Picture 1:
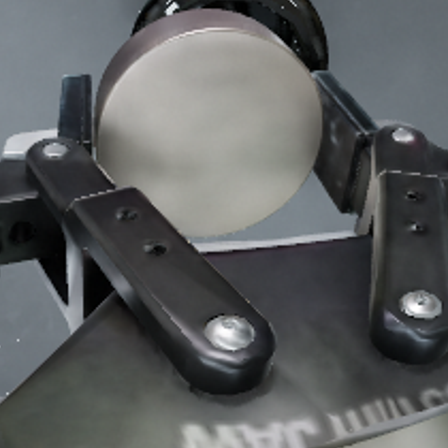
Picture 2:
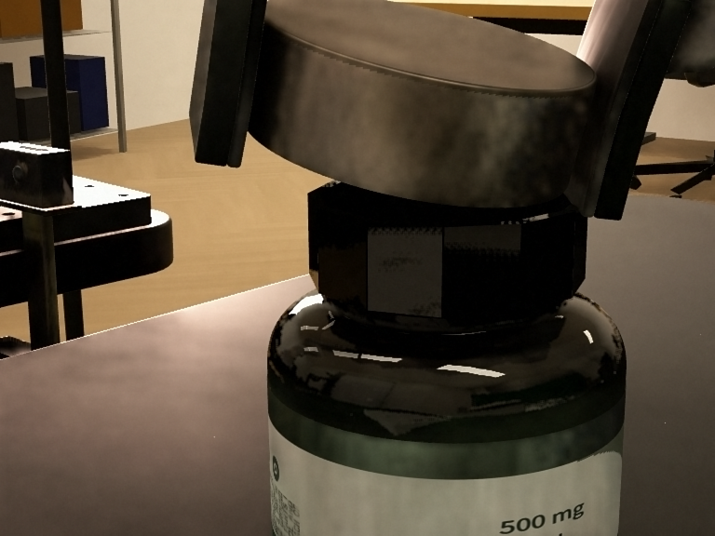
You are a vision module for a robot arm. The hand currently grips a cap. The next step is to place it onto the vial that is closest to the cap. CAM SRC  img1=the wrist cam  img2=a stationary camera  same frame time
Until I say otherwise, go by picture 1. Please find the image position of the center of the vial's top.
(233, 79)

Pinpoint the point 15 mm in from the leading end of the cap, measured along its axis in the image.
(211, 136)

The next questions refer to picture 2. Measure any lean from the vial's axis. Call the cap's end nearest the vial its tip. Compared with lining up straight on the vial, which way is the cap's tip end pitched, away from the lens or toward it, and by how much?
Away from the lens, 6.8°

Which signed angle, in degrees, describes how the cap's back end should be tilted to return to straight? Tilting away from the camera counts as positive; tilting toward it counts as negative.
+6.8°

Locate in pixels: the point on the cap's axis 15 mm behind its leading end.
(425, 56)

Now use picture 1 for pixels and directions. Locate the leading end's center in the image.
(200, 110)

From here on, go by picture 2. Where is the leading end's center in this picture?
(406, 145)

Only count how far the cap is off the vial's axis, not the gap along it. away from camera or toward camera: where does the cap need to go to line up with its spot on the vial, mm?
away from camera, 8.1 mm

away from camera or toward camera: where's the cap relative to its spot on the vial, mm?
toward camera, 8.1 mm

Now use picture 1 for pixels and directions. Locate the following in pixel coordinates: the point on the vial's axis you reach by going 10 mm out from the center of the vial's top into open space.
(235, 87)

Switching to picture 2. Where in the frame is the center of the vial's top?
(446, 194)

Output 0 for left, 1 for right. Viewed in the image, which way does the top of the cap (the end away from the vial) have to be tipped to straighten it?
0

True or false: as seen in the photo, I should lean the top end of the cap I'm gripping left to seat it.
True

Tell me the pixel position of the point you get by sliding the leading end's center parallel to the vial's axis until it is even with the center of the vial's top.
(405, 204)

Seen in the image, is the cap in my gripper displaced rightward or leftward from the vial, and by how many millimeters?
Leftward, 6.9 mm

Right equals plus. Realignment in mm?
6.9 mm

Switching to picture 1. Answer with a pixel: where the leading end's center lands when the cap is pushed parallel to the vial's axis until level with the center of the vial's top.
(200, 101)

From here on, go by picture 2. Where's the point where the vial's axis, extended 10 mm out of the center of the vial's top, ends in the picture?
(447, 136)

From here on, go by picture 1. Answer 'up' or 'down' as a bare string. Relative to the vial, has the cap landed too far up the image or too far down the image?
down

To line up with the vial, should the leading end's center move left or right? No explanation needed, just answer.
right

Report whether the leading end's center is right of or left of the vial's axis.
left

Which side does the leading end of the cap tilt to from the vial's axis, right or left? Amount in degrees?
left, 9.8 degrees

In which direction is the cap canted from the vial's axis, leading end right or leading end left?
left
